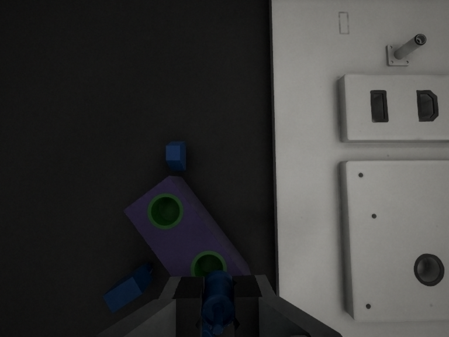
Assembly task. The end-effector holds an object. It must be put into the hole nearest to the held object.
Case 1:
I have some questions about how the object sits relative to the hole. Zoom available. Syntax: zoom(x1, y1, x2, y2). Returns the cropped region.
zoom(150, 207, 280, 337)
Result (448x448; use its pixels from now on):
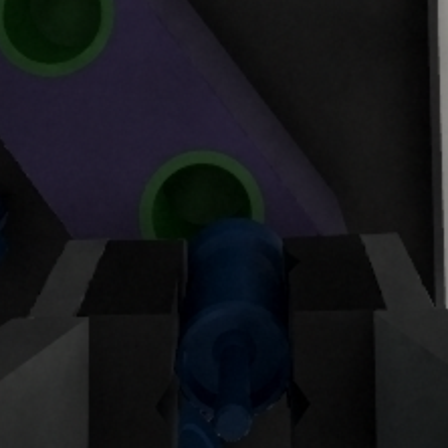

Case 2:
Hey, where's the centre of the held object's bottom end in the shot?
(236,268)

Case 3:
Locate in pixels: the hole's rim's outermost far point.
(197,266)

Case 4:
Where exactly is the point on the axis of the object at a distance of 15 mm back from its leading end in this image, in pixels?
(233,362)

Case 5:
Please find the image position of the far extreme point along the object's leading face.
(231,321)

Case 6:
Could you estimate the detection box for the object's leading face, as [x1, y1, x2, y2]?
[181, 215, 290, 321]

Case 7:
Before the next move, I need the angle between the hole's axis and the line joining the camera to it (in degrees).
26

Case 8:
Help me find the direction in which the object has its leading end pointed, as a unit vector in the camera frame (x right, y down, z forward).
[-0.02, -0.03, 1.00]

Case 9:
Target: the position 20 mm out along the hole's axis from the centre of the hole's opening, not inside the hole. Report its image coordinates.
(191,286)

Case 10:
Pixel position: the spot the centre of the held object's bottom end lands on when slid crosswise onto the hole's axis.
(189,300)

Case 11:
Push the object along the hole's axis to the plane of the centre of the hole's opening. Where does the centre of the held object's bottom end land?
(237,189)

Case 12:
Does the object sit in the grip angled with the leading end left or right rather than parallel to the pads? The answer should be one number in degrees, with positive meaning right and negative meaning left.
0

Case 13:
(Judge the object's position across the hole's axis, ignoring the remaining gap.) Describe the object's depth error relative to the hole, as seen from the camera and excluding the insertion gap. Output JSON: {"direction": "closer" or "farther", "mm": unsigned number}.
{"direction": "closer", "mm": 5}

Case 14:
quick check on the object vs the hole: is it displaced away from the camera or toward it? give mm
toward the camera, 5 mm

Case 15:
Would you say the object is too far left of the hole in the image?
No

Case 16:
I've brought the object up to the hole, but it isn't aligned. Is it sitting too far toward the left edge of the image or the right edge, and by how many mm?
The right edge, 6 mm

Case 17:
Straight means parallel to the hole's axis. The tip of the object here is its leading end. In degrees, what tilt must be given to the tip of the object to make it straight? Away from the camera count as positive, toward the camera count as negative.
+6°
